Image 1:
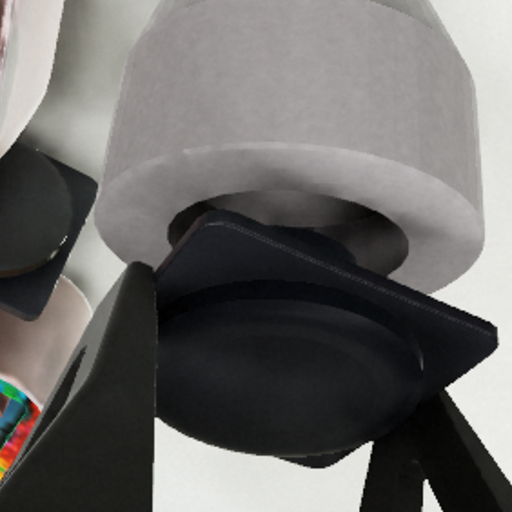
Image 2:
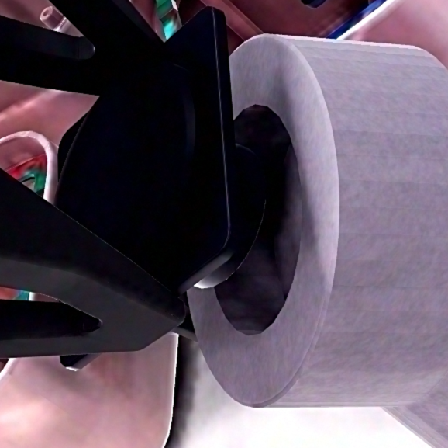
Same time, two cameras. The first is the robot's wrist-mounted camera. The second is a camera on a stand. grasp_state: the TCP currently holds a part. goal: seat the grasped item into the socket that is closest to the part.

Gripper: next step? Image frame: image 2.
Tilt the part's tail end 14.6° down in the image and 9.8° away from the camera, pivoting on its leading end. Then push it straight in.
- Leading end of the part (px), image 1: (283, 277)
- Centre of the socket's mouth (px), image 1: (287, 247)
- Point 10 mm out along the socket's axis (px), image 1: (283, 299)
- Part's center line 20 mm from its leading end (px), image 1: (277, 370)
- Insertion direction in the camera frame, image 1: [0.12, -0.83, 0.55]
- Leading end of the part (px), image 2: (223, 217)
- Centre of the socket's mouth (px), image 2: (251, 219)
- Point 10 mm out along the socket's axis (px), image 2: (203, 217)
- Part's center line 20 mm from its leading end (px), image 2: (135, 186)
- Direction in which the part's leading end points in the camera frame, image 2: [0.80, 0.30, 0.52]
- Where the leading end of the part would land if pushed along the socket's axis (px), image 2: (251, 218)
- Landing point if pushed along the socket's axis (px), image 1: (285, 247)
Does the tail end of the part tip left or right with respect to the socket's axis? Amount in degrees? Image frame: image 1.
Right, 0.9°
